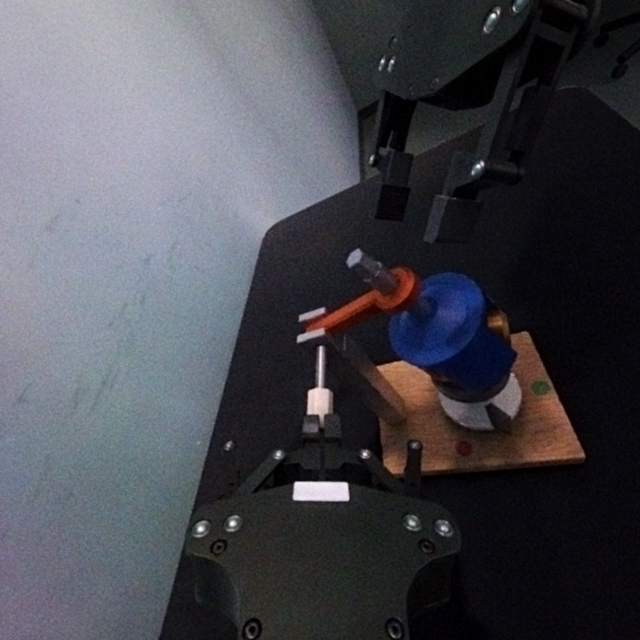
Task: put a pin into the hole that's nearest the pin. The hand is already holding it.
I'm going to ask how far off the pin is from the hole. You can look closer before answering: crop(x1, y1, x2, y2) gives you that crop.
crop(280, 320, 380, 420)
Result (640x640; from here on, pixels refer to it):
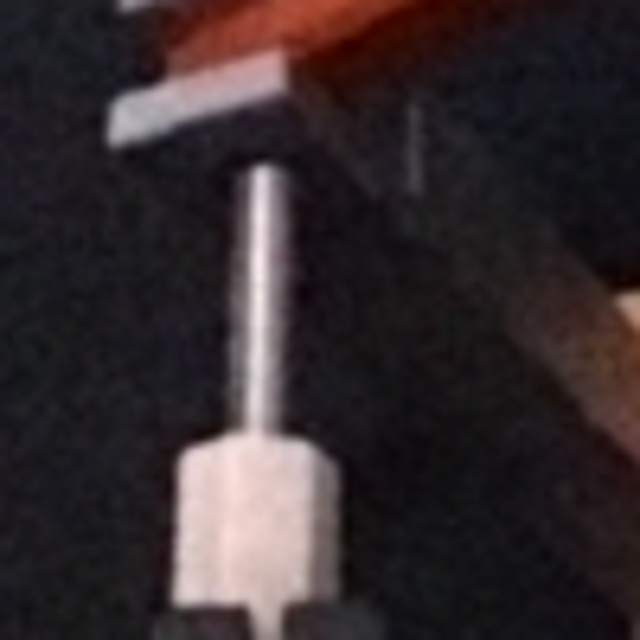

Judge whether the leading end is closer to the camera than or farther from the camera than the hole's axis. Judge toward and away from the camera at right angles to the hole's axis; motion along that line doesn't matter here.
Closer

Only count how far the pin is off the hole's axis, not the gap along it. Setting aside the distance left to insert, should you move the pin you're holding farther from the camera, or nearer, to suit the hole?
Farther

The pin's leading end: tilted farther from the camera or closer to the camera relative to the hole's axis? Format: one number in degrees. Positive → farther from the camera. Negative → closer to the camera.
-8

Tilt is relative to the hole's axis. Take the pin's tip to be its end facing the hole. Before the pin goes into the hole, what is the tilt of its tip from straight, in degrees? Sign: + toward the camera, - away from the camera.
+8°

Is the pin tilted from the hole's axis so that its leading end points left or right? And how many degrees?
0°
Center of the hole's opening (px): (244, 170)
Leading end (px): (267, 173)
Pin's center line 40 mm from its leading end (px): (256, 591)
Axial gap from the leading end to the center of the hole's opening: 3 mm
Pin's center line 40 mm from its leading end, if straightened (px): (254, 572)
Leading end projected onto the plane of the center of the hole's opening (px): (268, 149)
